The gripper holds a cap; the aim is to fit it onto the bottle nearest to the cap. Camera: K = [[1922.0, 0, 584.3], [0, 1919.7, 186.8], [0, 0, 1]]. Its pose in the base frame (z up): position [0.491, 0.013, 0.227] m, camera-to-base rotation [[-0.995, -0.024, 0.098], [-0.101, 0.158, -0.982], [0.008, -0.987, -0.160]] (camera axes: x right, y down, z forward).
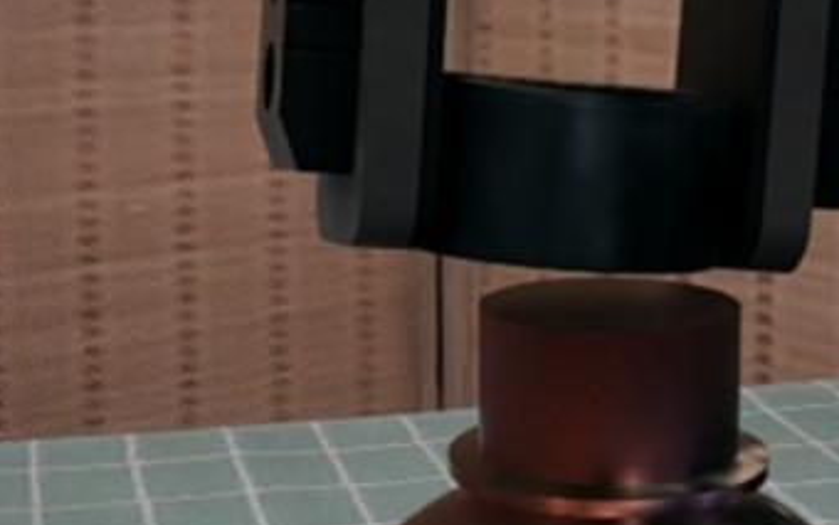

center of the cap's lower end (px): [557, 253]
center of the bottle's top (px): [610, 303]
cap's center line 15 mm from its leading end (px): [570, 97]
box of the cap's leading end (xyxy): [397, 233, 717, 275]
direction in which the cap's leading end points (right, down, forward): [-0.08, 0.99, 0.07]
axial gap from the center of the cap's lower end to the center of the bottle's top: 4.4 mm
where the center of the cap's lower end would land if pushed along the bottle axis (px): [557, 298]

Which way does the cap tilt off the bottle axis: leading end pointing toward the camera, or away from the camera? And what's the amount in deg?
toward, 5.4°

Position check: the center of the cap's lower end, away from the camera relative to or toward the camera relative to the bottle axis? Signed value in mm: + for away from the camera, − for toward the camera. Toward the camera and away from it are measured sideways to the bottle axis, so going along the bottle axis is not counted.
2.0

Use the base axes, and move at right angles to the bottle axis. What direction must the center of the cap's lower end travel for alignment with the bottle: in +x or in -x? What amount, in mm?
-x, 5.3 mm

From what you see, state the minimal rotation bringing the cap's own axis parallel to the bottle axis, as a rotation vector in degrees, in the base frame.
[-6, 4, 0]

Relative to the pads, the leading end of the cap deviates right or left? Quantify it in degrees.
right, 0.6°

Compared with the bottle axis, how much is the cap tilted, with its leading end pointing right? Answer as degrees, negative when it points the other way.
-4.3

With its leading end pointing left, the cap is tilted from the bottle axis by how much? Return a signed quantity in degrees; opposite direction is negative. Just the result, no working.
4.3

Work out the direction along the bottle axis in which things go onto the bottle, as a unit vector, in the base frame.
[0.00, 0.00, -1.00]

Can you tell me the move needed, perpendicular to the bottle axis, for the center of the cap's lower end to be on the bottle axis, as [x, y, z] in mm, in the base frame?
[-5.3, 1.5, 0.0]
